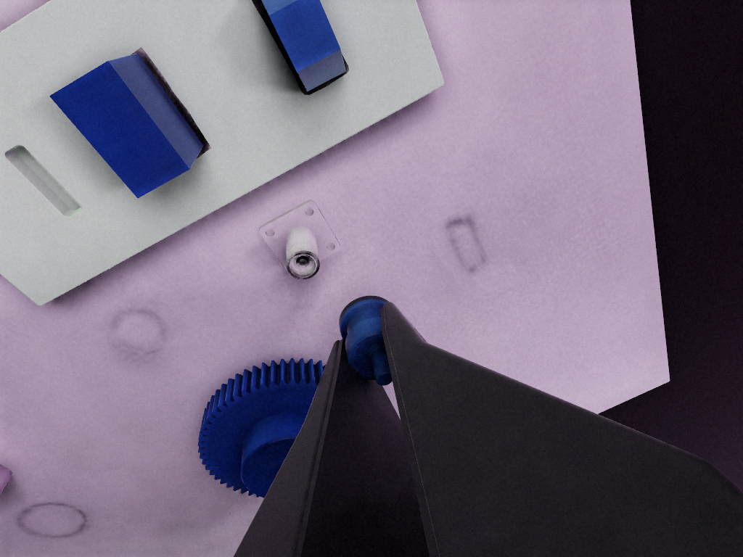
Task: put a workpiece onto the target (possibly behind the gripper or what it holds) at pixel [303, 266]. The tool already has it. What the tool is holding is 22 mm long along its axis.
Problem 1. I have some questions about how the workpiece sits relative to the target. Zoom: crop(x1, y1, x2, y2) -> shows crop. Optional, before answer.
crop(200, 200, 450, 450)
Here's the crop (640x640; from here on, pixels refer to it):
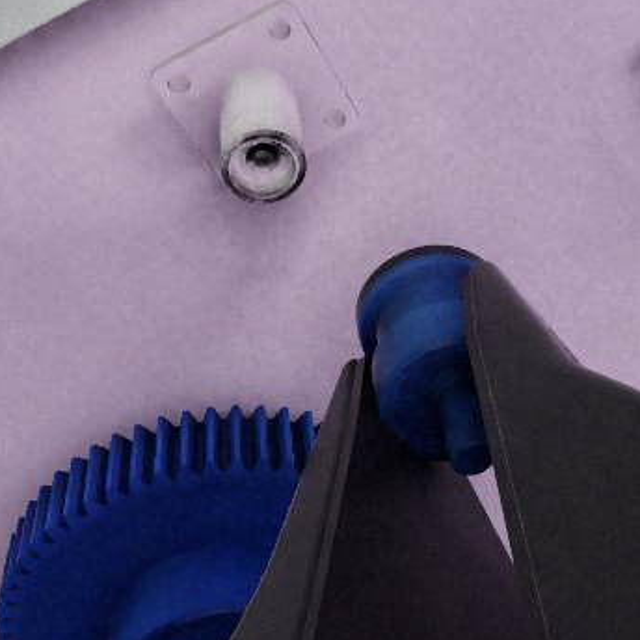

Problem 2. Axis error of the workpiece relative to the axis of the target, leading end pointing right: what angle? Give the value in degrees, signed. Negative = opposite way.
0

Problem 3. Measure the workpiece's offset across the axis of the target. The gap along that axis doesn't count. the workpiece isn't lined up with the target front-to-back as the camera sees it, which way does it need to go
forward, toward the camera

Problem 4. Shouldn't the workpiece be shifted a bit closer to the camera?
Yes

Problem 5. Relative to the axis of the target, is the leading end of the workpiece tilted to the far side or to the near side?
far side

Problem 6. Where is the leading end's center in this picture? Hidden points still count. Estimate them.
(429, 306)

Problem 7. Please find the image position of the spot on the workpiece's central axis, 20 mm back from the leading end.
(468, 444)

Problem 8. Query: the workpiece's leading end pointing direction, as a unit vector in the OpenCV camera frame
[-0.16, -0.47, 0.87]

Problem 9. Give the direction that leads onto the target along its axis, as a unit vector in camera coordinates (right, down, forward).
[-0.17, -0.51, 0.84]

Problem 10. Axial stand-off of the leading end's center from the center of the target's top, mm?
12.4 mm

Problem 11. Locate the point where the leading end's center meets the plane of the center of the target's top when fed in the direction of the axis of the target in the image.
(410, 237)

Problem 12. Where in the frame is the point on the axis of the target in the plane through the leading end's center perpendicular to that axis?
(269, 236)

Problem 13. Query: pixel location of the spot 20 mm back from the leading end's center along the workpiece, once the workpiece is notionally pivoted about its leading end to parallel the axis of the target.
(470, 453)

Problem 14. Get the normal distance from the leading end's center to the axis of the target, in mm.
17.4 mm
